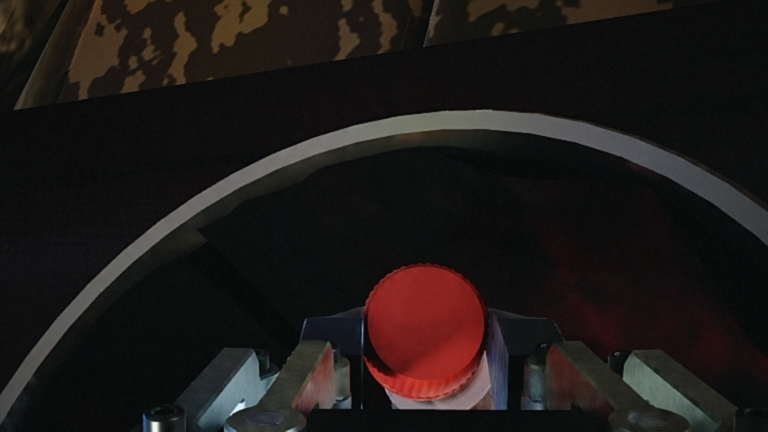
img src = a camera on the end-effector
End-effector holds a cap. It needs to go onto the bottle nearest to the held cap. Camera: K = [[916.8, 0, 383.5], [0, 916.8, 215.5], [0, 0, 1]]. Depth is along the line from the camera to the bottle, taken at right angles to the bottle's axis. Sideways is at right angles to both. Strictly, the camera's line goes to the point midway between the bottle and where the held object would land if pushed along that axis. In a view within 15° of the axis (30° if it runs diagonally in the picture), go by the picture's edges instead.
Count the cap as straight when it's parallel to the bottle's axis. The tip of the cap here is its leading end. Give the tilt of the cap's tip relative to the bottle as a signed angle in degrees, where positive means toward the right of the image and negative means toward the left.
-11.1°
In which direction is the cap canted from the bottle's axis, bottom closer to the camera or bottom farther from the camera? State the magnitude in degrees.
farther, 25.1°
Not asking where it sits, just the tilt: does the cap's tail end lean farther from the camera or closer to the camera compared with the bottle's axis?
closer
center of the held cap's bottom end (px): (421, 339)
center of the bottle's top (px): (438, 359)
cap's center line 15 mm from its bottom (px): (425, 324)
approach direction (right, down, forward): [0.39, 0.53, 0.76]
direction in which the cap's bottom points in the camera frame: [-0.02, 0.36, 0.93]
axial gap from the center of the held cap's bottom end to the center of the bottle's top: 12.3 mm
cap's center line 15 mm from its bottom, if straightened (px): (399, 313)
